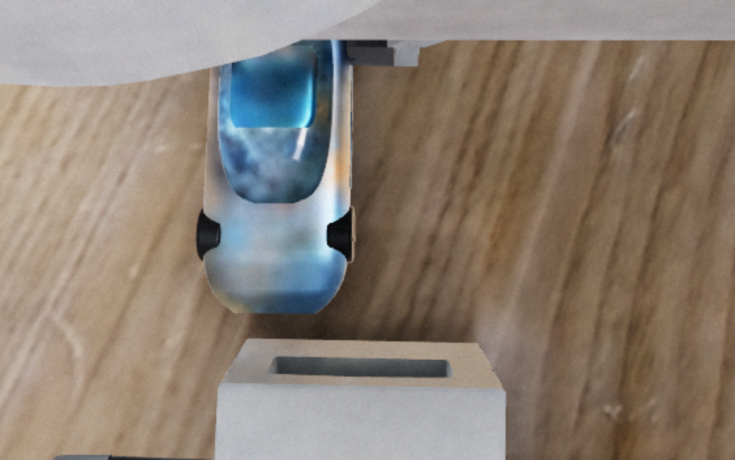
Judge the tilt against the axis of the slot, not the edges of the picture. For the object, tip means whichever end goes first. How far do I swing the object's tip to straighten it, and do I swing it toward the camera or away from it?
7°, away from the camera
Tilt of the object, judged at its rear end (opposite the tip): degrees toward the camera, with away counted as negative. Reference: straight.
-7°
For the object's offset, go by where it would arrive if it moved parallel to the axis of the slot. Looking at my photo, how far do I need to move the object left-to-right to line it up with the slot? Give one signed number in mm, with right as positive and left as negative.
+16.8 mm
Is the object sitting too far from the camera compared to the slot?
Yes
